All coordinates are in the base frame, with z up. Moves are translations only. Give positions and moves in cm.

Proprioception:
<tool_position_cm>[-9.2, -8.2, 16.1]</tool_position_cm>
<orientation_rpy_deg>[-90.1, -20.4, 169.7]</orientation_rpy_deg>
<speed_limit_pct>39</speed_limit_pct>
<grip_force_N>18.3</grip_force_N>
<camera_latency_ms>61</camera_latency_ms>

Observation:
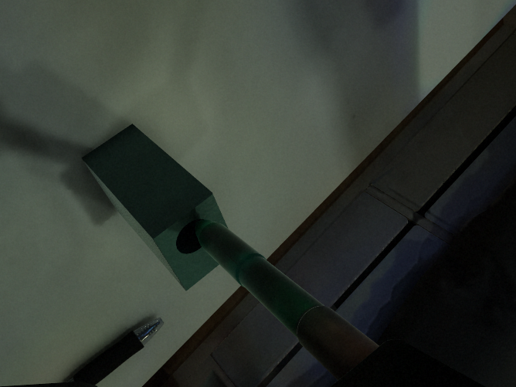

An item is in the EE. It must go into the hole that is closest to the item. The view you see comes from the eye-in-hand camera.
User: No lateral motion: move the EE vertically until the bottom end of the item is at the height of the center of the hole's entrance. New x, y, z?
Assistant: [-9.2, -8.2, 15.9]
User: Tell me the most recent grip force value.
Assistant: 18.3 N
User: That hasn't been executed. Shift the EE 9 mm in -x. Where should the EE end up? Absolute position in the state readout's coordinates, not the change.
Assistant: [-10.1, -8.2, 16.1]
